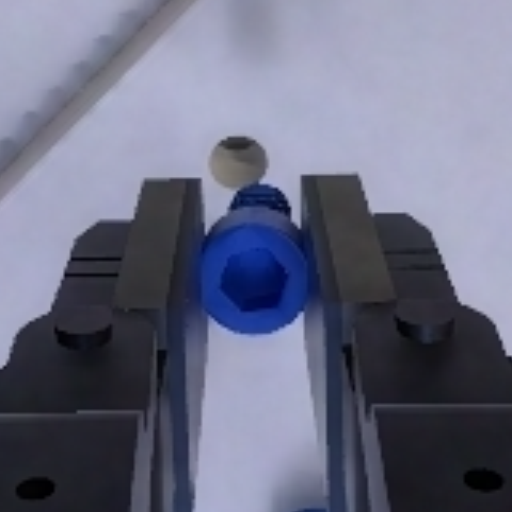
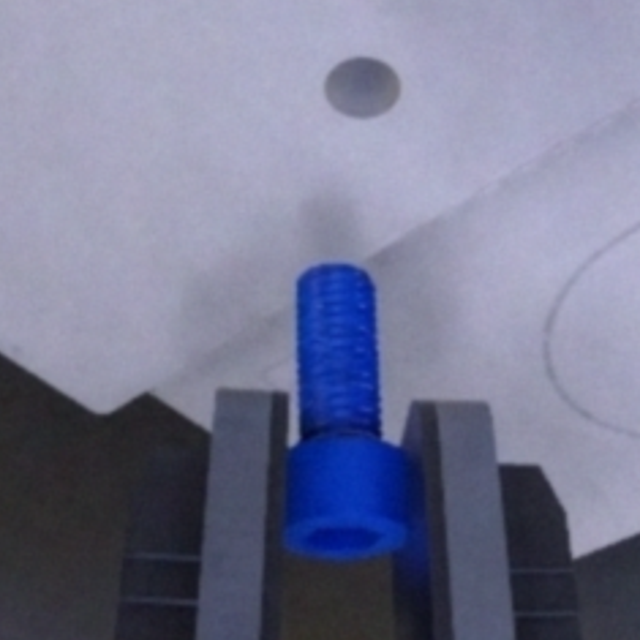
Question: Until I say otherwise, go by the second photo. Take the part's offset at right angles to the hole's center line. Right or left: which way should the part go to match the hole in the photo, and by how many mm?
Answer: Right, 2.9 mm

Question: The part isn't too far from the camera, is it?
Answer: Yes, it is.

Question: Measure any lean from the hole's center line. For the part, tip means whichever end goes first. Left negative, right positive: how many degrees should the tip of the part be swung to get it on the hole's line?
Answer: 3°

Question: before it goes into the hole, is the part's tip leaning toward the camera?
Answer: yes

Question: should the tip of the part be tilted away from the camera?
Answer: yes
